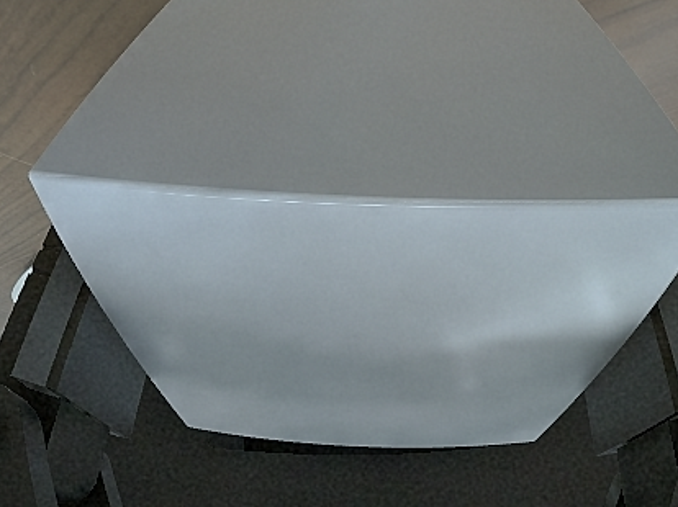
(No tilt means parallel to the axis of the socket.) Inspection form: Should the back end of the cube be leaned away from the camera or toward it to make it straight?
The back end should be leaned 11.3° toward the camera.
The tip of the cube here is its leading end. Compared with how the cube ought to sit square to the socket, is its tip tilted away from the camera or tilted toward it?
Toward it
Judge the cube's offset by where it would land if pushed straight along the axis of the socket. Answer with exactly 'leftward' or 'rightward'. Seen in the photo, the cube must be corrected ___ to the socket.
leftward
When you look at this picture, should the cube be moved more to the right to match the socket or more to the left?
left
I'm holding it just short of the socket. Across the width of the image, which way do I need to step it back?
To the left.
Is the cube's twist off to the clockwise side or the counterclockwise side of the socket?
clockwise
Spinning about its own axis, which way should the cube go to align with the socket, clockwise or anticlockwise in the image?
It should go anticlockwise.
